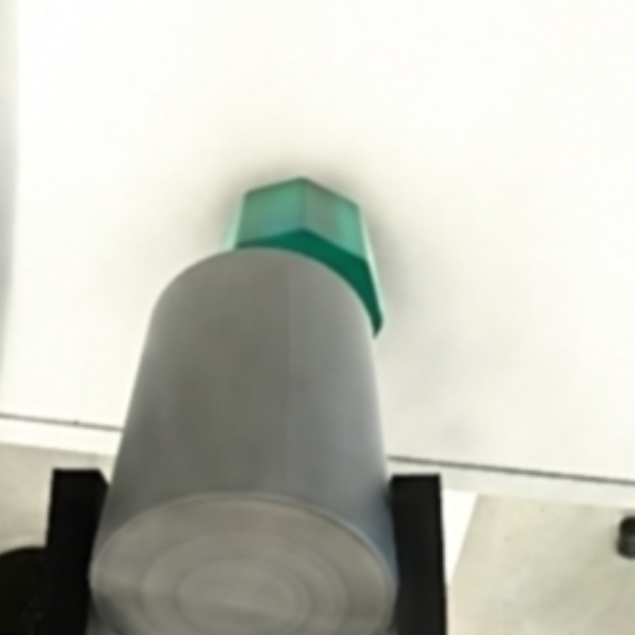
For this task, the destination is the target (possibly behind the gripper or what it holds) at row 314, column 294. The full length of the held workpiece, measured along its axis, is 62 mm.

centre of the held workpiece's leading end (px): x=259, y=343
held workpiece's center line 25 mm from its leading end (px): x=254, y=430
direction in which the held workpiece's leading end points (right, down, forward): [0.12, -0.64, 0.76]
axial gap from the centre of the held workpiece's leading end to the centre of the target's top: 31 mm
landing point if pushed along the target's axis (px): x=266, y=279
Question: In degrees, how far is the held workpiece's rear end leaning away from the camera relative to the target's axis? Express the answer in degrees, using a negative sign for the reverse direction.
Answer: +8
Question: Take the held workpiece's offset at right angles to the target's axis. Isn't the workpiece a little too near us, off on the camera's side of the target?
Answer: Yes
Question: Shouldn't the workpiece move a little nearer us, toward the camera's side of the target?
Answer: No
